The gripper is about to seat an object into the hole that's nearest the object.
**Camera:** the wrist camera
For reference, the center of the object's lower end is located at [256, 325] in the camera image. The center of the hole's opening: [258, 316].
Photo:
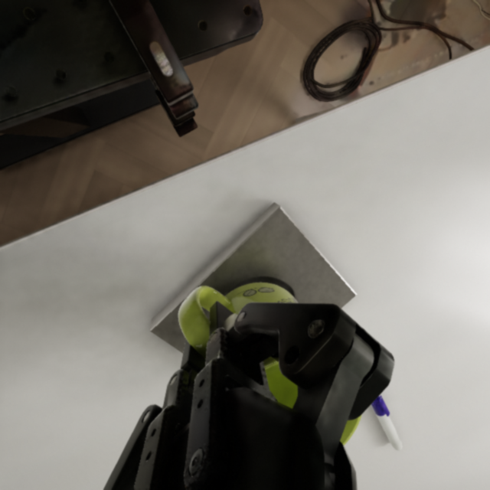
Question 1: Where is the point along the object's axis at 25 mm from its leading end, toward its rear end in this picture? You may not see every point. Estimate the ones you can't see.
[263, 343]
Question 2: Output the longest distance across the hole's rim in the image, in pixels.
89
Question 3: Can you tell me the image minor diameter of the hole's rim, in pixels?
73
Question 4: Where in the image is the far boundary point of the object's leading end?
[271, 361]
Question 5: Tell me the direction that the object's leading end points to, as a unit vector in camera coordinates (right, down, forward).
[-0.18, -0.28, 0.94]
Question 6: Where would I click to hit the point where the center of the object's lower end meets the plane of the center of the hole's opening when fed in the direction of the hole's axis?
[250, 311]
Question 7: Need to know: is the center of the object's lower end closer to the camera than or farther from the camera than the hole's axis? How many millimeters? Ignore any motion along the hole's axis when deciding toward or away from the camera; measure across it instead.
9 mm closer
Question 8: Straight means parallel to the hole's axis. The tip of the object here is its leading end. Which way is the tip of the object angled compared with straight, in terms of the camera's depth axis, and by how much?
Away from the camera, 3°
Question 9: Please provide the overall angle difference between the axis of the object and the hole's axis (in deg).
3
